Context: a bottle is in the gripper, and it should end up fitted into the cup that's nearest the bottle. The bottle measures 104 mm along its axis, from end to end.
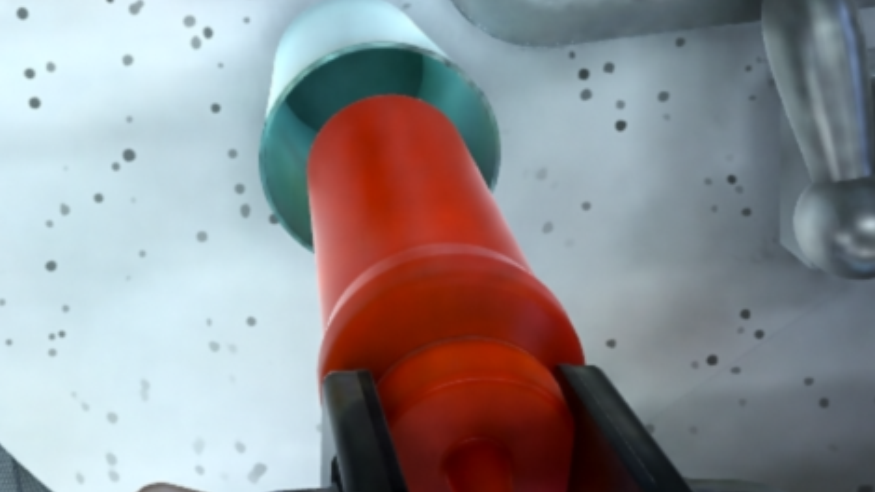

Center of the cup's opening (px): (379,159)
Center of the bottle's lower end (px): (385,165)
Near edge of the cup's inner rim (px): (344,54)
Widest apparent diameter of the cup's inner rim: 231 px
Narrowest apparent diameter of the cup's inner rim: 214 px
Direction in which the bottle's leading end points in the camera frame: [-0.02, -0.39, 0.92]
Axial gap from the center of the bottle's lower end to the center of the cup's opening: 3.6 mm
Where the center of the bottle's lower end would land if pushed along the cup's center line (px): (383,159)
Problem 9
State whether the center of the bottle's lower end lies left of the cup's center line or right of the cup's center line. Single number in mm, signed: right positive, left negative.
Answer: 0.7
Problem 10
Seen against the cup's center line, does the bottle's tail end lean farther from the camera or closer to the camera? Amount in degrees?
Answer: 5° farther
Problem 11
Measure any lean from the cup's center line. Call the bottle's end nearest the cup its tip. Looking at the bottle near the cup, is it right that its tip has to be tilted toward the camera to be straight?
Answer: No
